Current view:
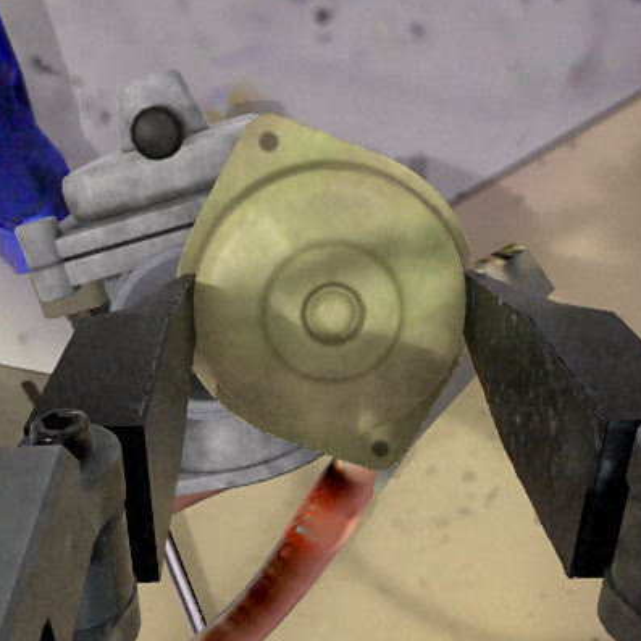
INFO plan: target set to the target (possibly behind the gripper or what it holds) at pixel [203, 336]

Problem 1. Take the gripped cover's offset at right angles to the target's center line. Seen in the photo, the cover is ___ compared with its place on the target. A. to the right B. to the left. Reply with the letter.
A
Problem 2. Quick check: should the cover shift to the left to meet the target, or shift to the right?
It should shift to the left.
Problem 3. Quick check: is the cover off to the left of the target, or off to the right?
It's off to the right.
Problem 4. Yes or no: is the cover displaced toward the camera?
Yes
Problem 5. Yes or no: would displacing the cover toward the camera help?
No
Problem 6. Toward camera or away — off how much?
7.1 mm toward the camera.
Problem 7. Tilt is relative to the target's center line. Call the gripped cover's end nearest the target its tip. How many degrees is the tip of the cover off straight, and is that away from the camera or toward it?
6°, away from the camera
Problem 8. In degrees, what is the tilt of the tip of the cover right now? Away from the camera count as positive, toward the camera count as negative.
+6°
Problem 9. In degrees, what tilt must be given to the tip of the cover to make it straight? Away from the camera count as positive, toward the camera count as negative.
-6°
